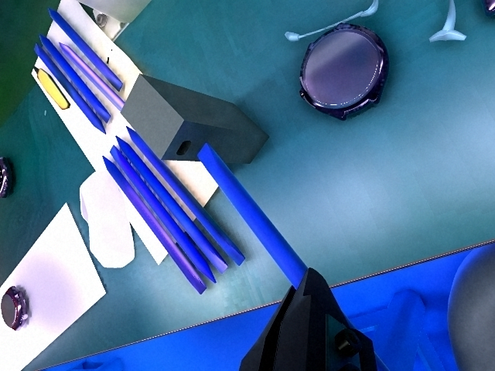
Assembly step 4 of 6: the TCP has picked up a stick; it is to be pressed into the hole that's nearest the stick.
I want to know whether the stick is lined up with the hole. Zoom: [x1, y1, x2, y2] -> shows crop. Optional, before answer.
[170, 110, 270, 210]
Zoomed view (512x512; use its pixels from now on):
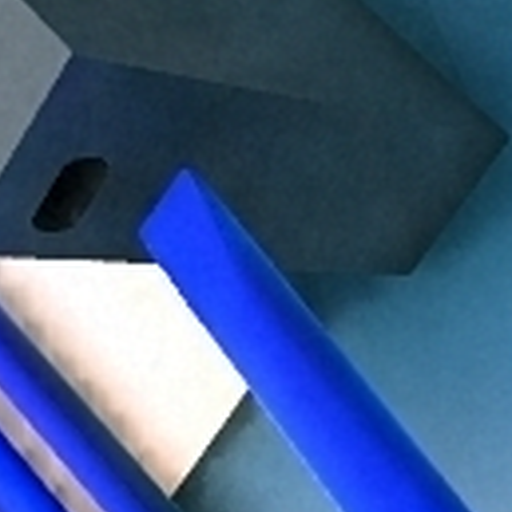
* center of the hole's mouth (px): (70, 195)
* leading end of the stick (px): (163, 199)
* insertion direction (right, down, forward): [-0.64, -0.67, 0.37]
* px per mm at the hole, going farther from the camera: 6.1
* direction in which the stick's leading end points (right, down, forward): [-0.55, -0.68, 0.48]
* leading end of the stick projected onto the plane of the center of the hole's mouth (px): (117, 151)
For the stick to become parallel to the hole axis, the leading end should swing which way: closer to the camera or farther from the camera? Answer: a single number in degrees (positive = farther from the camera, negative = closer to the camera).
-7
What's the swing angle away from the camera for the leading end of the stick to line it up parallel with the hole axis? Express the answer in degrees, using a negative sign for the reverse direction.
-7
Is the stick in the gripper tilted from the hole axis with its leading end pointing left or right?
right
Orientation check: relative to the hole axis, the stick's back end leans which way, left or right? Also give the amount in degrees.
left, 5°
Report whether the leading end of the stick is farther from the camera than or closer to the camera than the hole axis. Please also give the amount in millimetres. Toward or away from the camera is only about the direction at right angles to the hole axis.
0 mm
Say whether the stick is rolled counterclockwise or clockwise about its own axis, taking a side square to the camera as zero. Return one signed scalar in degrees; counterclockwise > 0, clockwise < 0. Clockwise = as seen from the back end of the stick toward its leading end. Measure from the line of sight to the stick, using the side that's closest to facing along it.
27
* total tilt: 8°
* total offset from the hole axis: 6 mm
